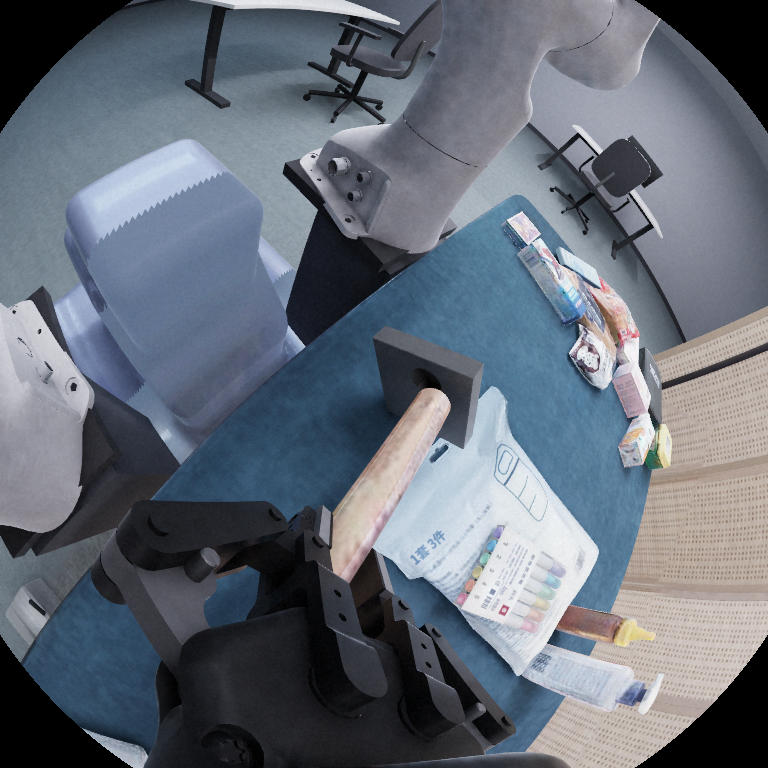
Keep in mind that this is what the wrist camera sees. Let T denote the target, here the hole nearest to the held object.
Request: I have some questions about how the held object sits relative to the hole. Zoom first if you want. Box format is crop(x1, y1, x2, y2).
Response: crop(300, 320, 520, 540)
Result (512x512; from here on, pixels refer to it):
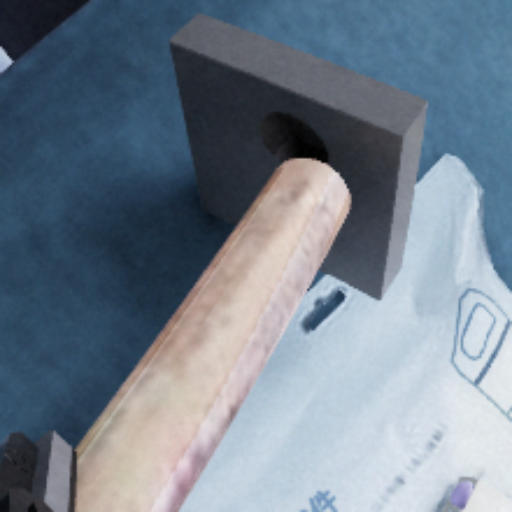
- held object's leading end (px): (312, 189)
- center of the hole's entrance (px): (293, 144)
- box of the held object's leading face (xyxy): [275, 155, 351, 221]
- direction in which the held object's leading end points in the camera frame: [0.46, -0.53, 0.71]
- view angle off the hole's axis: 56°
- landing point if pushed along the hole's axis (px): (340, 153)
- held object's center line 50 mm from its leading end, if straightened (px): (215, 312)
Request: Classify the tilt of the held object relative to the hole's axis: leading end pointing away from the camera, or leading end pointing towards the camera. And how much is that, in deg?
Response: away, 16°
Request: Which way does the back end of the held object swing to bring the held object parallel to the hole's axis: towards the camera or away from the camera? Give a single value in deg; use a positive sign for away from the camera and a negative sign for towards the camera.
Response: +16
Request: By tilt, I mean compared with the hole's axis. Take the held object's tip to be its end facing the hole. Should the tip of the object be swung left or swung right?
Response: It should be swung right.
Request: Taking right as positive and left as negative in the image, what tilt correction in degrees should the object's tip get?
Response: 4°
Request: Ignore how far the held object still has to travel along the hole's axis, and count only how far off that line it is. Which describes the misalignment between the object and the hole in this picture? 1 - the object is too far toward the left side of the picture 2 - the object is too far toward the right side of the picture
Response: 2
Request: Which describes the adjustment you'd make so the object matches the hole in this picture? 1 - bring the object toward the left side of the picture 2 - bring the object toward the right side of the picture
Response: 1
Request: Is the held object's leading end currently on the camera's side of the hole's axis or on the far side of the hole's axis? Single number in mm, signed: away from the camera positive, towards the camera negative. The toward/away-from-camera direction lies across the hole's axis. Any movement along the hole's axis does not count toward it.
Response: -12.9
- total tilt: 17°
